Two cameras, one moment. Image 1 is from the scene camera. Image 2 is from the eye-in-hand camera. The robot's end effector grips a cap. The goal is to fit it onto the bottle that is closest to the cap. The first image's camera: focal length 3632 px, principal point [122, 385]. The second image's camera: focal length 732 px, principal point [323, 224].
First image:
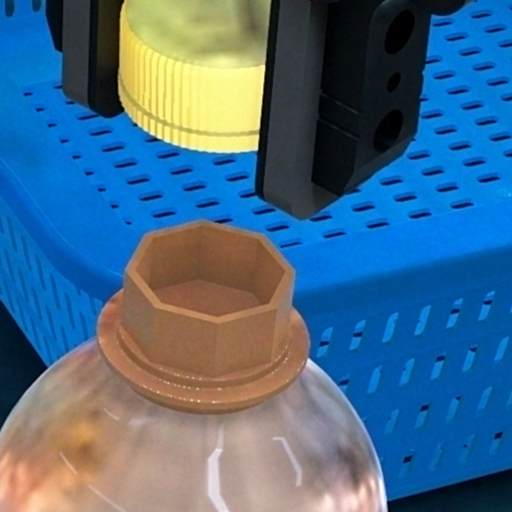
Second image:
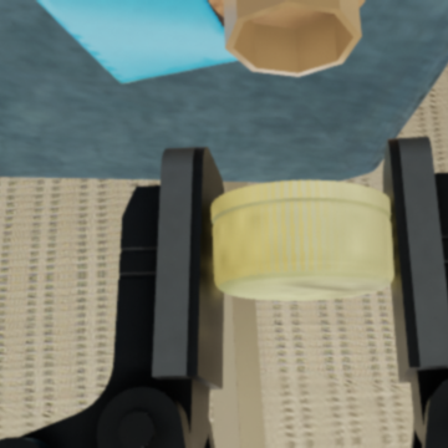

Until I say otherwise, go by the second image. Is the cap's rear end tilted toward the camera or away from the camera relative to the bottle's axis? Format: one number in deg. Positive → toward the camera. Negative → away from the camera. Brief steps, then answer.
Leading end at [301, 206]
10 mm back along its center line: [303, 264]
If it were straight, that would be at [304, 263]
The difference has a component of 1.2 px away from the camera
At about 1.58 px/mm, that's 1.2 / 1.58 = 0.8 mm
Its rear end leans asin(0.8 / 10) = 5° that way, so its leading end points toward the camera
Answer: -5
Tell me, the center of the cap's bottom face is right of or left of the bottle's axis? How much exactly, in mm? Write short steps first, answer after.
Leading end at [301, 206], bottle at [293, 42]
Gap along the axis ≈ 31.9 mm
Pushed straight on, it lands at [291, 42]
Its miss has a component of 1.3 px left
Scale that way ≈ 5.45 px/mm
Offset = 1.3 / 5.45 = 0.2 mm
Answer: 0.2 mm left
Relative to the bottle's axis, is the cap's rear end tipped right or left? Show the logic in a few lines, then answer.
Leading end at [301, 206]
10 mm back along its center line: [303, 264]
If it were straight, that would be at [304, 263]
The difference has a component of 1.9 px left
At about 6.02 px/mm, that's 1.9 / 6.02 = 0.3 mm
Its rear end leans asin(0.3 / 10) = 2° that way, so its leading end points right
Answer: left
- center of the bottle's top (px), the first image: [210, 269]
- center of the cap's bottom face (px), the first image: [226, 89]
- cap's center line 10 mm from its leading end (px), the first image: [226, 30]
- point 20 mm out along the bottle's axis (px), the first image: [221, 158]
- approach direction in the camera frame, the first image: [-0.06, 0.78, 0.62]
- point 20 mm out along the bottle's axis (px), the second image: [299, 142]
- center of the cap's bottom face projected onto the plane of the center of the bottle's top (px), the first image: [209, 269]
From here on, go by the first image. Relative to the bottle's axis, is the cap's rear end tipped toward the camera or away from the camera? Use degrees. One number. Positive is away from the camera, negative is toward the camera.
-2
